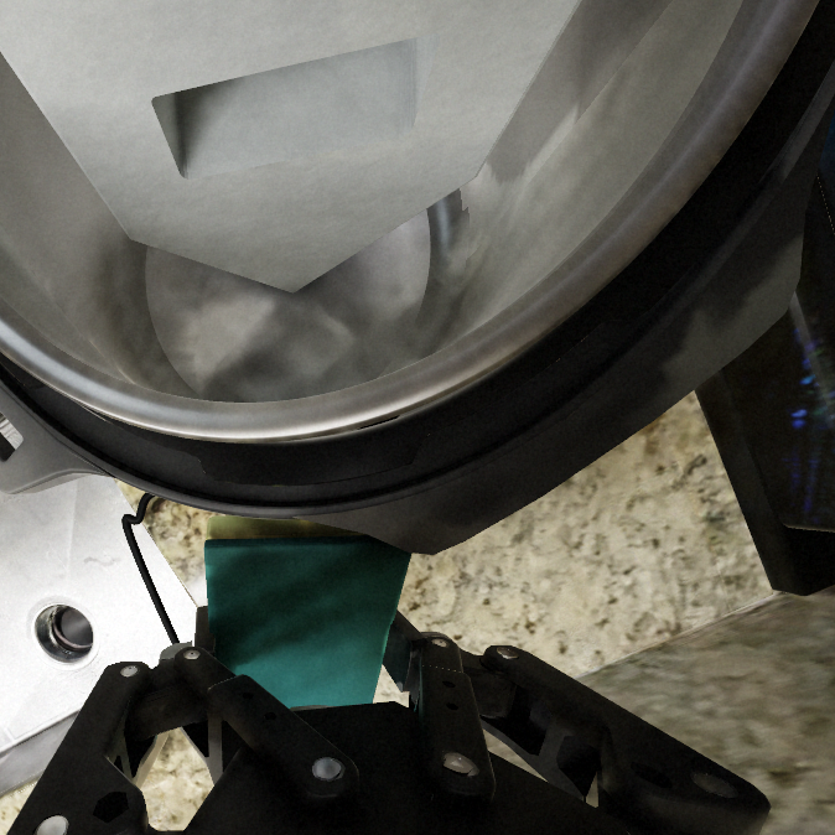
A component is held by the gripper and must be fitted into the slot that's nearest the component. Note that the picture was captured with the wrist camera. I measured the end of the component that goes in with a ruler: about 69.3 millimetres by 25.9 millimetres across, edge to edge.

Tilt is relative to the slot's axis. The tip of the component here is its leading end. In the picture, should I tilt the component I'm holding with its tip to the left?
Yes
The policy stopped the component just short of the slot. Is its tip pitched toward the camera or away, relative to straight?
Its tip is pitched toward the camera.
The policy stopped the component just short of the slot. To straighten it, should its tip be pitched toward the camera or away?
Its tip should be pitched away from the camera.
